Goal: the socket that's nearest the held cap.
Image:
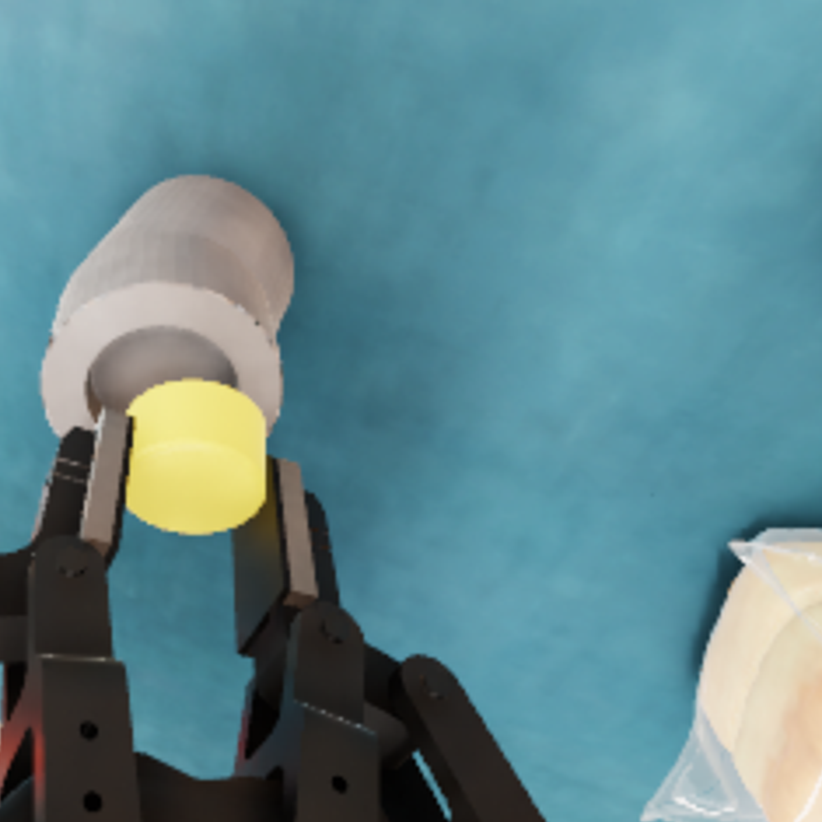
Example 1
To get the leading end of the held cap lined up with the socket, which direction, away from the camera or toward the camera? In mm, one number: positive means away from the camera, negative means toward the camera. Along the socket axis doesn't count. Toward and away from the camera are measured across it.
2.0

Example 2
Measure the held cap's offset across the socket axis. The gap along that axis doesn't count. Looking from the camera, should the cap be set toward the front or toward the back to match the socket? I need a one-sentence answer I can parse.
It should be set toward the back.

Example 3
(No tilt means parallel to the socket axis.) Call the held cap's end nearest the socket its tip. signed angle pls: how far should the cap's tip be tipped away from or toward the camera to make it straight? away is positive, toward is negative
+13°

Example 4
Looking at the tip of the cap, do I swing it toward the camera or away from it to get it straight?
Away
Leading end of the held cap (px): [194, 430]
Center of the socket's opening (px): [162, 394]
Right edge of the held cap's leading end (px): [265, 433]
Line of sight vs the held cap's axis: 48 deg
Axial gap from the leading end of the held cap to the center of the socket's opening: 17.5 mm
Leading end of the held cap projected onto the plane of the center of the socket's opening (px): [193, 387]
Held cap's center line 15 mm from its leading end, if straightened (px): [195, 473]
